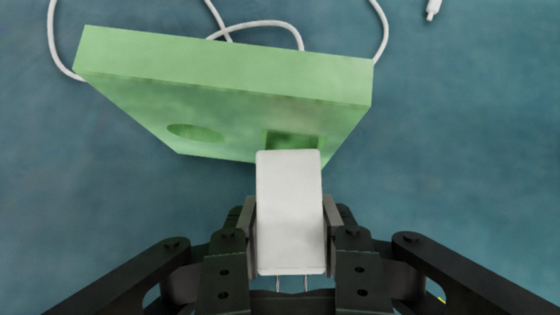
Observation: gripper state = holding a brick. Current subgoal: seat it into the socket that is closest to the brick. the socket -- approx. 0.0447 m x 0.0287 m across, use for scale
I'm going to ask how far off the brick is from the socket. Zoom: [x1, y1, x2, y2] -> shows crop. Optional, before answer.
[180, 85, 410, 315]
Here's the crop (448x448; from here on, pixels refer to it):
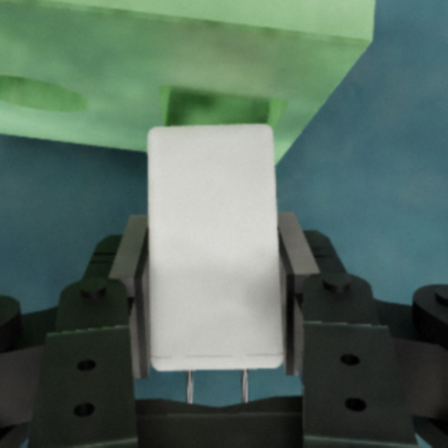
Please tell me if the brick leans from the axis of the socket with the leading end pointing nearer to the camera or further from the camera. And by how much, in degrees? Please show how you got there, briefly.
If it were straight, the brick would be seen about 77° from end-on
It's seen about 81° from end-on
Its back end leans 81 - 77 = 4° further from the camera, so its leading end points nearer to the camera
Answer: 4° nearer
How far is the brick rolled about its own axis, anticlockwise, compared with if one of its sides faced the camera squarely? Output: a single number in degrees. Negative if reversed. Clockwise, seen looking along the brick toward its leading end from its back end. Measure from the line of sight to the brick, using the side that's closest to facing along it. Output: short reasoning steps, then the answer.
Across its leading end, its midline runs from (155, 140) to (264, 137)
Square to the camera, that would run from (155, 140) to (264, 137)
So it's rolled about 0°
Answer: 0
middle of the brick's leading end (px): (209, 139)
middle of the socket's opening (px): (218, 118)
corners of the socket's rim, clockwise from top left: (158, 83), (290, 99), (264, 144), (164, 132)
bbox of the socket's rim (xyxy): [158, 83, 290, 144]
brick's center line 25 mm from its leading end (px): (212, 242)
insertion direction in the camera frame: [0.12, -0.97, 0.22]
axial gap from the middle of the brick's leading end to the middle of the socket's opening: 6.0 mm
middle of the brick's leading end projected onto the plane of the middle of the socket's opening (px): (212, 115)
